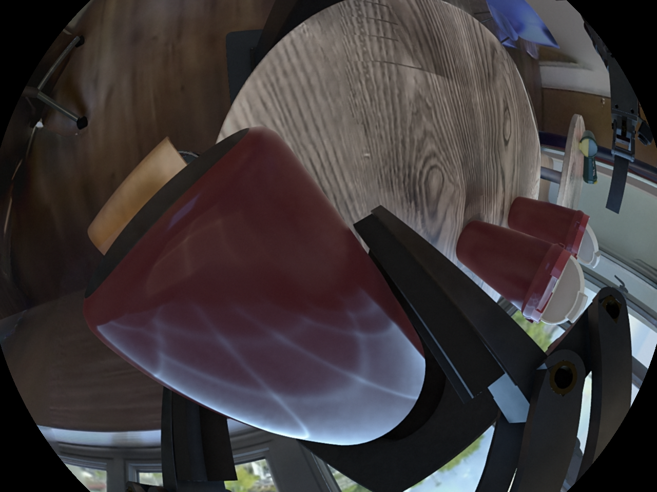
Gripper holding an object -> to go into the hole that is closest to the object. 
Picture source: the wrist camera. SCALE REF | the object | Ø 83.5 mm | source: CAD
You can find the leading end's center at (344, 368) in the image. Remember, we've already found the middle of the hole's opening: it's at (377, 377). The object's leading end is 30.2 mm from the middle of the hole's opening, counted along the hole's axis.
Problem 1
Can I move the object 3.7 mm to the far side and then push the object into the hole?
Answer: No. That move goes the wrong way. Tilt the object's rear end 6.9° toward the bottom of the picture and 11.9° to the far side, pivoting on its leading end. Shift the object 3.7 mm to the near side. Then slide it straight in.
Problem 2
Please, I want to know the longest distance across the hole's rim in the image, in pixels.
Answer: 134 px
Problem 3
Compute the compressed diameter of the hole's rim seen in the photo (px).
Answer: 117 px
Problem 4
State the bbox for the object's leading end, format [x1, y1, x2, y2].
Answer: [279, 301, 425, 444]
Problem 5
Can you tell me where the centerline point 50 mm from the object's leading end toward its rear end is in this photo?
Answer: (295, 332)
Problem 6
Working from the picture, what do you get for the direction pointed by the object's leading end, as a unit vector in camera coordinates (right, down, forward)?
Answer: [0.41, 0.66, 0.63]
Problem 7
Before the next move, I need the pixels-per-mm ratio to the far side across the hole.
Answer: 1.4
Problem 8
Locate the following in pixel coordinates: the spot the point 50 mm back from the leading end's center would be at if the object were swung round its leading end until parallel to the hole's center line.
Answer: (271, 340)
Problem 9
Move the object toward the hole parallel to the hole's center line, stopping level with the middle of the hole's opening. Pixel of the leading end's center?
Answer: (372, 376)
